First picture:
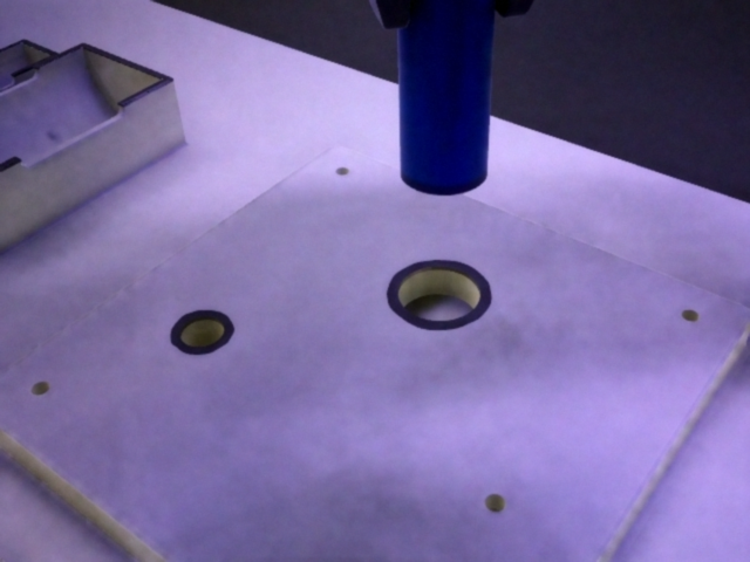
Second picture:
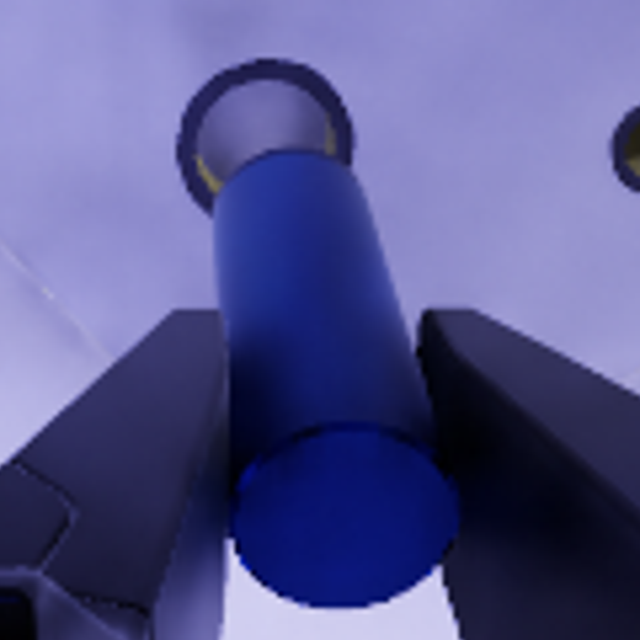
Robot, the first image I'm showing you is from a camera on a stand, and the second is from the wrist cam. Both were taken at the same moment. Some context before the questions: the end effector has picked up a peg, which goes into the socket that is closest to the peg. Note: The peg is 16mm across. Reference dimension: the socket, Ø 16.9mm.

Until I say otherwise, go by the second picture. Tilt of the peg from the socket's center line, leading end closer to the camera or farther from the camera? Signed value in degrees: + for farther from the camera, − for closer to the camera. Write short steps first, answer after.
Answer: If it were straight, the peg would be seen about 20° from end-on
It's seen about 25° from end-on
Its back end leans 25 - 20 = 5° farther from the camera, so its leading end points closer to the camera
Final answer: -5
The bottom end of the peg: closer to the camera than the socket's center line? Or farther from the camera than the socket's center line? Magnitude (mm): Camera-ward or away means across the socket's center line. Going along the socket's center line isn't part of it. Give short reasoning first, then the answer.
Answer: The second picture: leading end at [290, 217], socket at [265, 148]
The first picture: leading end at [443, 175], socket at [439, 292]
Let g be the gap along the axis, d the offset away from the second picture's camera, and s the offset to the right in the second picture
s ≈ 0.5 mm
In the second picture it looks 7.5 mm out along the axis: 0.29 g + 0.96 d - 0.01 s = 7.5
In the first picture it looks 21.7 mm out along the axis: 0.75 g + 0.56 d - 0.36 s = 21.7
Solving: g = 30.1 mm, d = -1.3 mm
Final answer: closer, 1.3 mm
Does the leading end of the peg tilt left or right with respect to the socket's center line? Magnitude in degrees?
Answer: right, 3°
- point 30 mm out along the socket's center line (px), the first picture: [441, 172]
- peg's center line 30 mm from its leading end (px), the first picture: [445, 14]
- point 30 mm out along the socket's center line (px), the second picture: [288, 231]
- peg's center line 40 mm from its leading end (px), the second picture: [330, 441]
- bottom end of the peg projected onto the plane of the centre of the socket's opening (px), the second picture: [266, 135]
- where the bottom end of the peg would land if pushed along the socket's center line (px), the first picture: [440, 297]
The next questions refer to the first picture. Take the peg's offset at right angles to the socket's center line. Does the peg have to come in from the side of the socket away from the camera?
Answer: No
